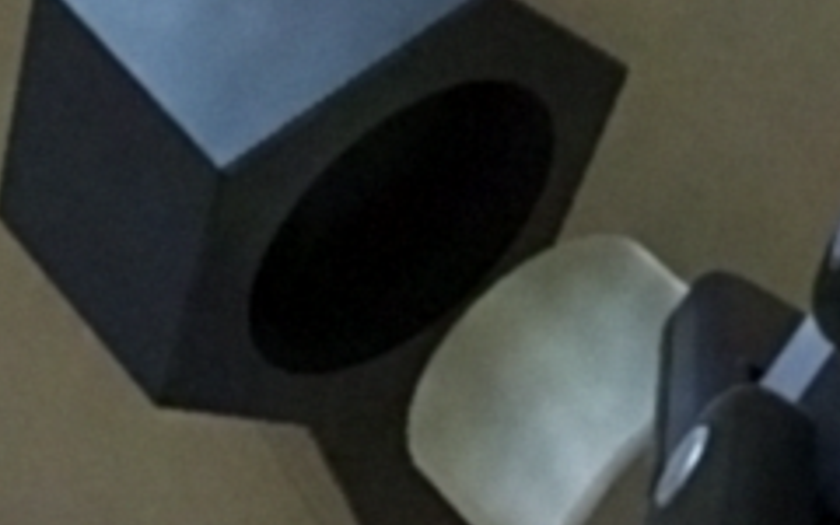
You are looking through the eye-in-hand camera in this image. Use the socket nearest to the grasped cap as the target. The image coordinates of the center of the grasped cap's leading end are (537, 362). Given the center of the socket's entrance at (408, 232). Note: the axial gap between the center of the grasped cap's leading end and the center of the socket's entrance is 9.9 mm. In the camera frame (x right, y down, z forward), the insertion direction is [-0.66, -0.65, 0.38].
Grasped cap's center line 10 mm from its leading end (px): (613, 438)
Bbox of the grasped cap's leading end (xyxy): [408, 235, 657, 484]
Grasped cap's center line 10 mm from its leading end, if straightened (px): (615, 443)
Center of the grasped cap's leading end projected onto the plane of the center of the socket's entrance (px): (462, 286)

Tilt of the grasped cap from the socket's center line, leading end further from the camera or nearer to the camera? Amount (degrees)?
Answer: 7 degrees further

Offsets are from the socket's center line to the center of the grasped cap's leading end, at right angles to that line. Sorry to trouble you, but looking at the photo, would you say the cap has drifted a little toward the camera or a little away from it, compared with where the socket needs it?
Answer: away

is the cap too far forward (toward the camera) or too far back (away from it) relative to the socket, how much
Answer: too far back, 13 mm
